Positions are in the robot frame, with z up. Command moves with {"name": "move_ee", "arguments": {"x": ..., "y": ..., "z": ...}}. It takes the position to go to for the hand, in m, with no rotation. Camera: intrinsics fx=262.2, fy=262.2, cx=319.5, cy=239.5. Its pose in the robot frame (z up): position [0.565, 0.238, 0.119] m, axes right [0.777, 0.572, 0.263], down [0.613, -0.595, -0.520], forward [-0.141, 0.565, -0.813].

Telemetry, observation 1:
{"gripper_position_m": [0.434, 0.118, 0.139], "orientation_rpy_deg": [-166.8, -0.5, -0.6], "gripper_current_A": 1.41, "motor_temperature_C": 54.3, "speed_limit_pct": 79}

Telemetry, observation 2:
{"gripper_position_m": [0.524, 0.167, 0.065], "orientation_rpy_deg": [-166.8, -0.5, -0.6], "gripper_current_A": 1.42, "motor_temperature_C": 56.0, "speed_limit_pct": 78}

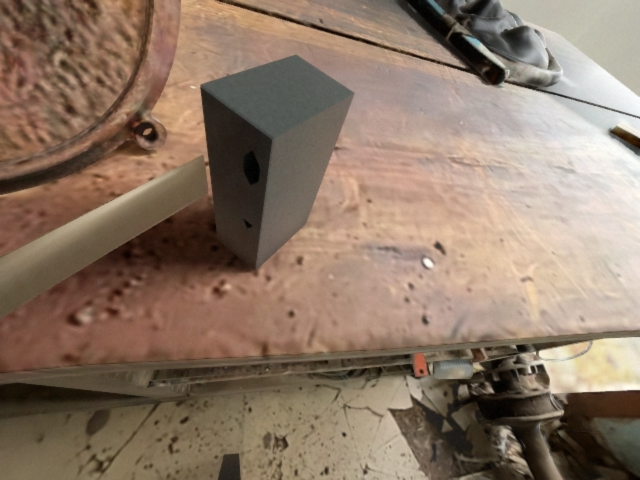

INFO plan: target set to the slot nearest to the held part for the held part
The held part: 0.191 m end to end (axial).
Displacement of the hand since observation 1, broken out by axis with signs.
[0.090, 0.049, -0.074]

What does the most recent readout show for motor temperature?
56.0 C

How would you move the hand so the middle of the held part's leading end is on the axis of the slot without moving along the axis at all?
{"name": "move_ee", "arguments": {"x": 0.525, "y": 0.167, "z": 0.059}}
